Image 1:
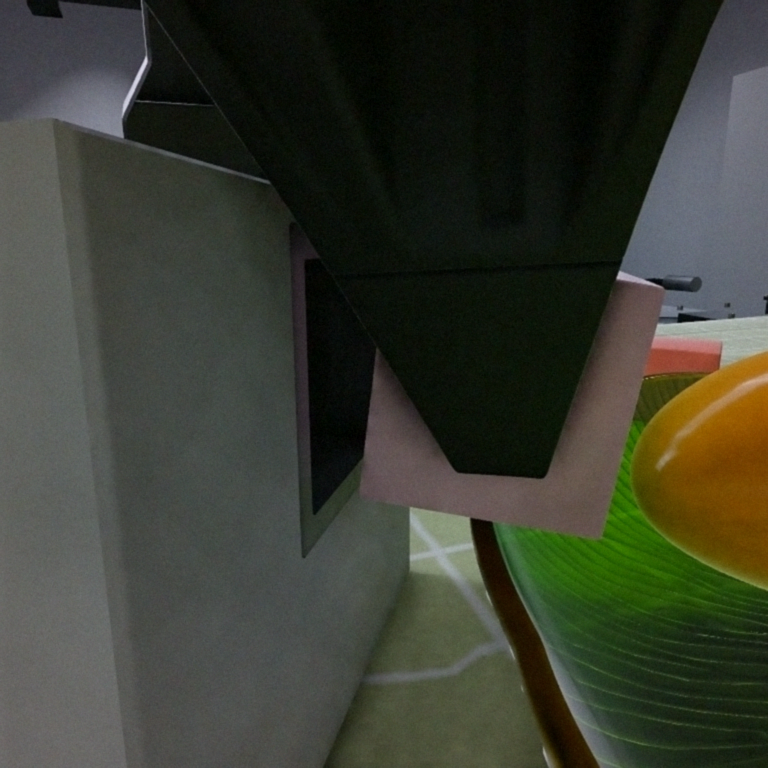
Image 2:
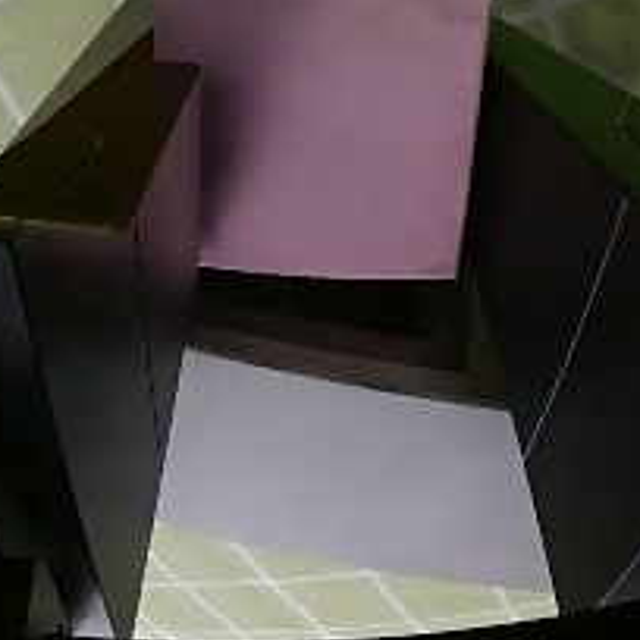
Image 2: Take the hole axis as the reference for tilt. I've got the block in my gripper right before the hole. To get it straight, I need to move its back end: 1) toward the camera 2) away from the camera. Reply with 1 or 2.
1
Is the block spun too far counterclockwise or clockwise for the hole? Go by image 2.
Counterclockwise
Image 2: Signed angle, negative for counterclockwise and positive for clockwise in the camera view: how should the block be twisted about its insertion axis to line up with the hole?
3°
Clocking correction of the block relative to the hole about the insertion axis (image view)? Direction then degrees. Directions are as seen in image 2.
CW 3 deg
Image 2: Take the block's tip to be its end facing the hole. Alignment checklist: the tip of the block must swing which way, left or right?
left
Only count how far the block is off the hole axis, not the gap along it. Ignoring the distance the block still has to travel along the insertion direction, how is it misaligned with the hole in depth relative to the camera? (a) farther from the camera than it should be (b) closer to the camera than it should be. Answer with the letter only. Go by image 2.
b
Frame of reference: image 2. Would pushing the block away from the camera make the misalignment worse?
No
